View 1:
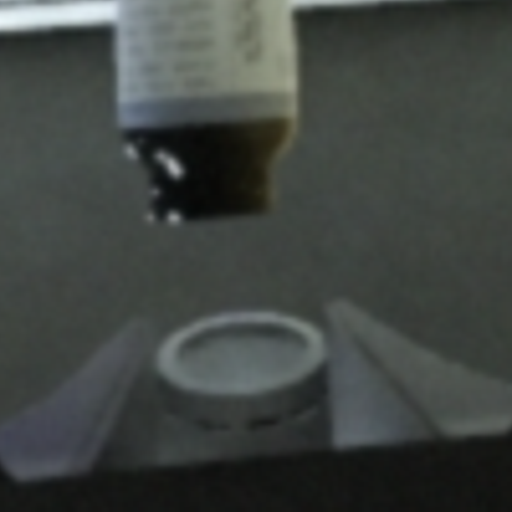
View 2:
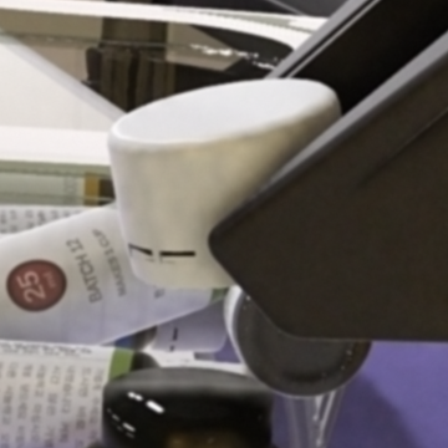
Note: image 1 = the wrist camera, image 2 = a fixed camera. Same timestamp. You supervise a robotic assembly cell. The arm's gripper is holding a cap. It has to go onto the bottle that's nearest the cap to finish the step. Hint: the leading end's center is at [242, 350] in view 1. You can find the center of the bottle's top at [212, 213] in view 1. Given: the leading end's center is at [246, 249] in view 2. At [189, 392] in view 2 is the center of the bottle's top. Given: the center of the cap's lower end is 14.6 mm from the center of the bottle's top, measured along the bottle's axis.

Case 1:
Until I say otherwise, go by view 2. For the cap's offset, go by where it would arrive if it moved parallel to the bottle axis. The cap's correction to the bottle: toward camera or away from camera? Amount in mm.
Away from camera, 2.1 mm.

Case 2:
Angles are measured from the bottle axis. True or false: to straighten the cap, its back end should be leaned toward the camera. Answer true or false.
false

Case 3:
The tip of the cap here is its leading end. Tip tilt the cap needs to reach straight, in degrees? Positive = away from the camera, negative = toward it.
-3°
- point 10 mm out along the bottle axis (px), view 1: [216, 303]
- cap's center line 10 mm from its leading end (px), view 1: [246, 442]
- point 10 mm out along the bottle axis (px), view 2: [194, 289]
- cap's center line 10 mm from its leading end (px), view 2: [227, 145]
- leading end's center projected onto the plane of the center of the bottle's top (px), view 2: [237, 401]
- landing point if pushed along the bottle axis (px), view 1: [235, 214]
